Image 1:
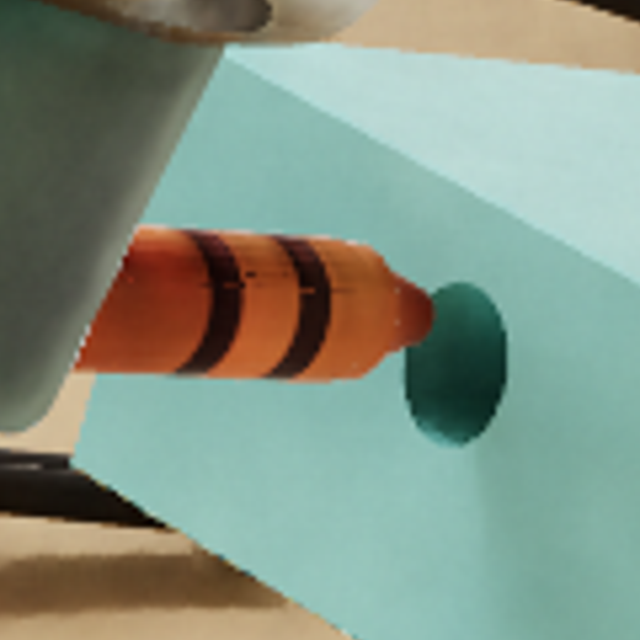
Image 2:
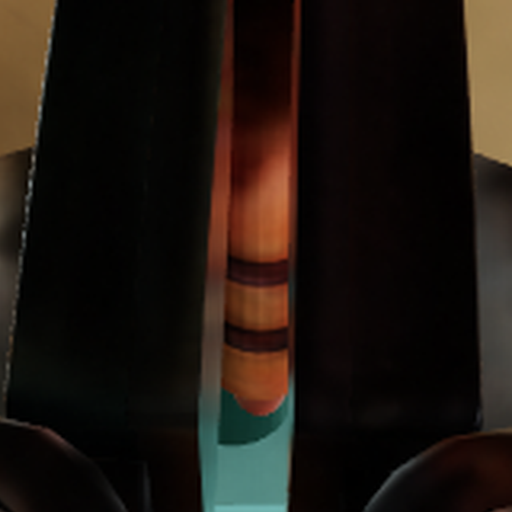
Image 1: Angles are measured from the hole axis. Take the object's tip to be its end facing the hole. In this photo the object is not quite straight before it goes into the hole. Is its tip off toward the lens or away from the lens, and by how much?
Away from the lens, 3°
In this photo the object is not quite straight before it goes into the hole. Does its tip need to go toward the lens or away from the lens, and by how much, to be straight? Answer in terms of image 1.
Toward the lens, 3°
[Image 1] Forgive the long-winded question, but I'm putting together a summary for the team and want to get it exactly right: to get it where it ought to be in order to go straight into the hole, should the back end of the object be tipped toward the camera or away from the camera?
Away
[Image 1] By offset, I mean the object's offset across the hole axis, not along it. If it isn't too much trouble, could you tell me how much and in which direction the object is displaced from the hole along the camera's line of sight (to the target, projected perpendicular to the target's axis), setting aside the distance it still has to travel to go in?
1.1 mm away from the camera
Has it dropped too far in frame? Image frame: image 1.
No
